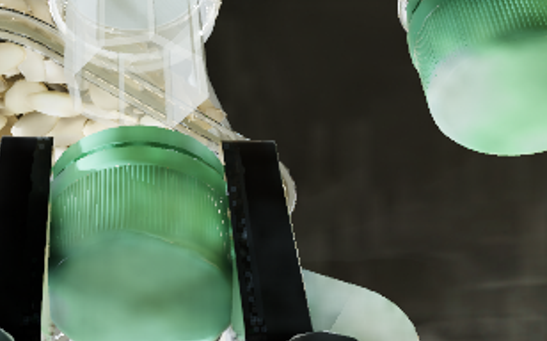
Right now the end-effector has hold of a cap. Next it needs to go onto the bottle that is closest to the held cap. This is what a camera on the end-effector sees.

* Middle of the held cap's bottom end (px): (138, 189)
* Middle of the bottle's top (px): (136, 85)
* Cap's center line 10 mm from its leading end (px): (139, 246)
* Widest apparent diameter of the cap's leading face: 181 px
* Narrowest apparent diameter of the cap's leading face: 125 px
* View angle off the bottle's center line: 47°
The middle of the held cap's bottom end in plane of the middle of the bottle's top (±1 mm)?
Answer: No
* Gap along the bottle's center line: 12.8 mm
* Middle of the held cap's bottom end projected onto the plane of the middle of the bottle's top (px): (136, 118)
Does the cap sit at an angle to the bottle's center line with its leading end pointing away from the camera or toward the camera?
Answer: Away
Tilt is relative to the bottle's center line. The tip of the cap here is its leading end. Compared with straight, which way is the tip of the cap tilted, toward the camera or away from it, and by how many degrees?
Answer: Away from the camera, 5°
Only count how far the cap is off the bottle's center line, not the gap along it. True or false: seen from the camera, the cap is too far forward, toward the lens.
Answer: False
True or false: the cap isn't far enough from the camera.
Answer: False
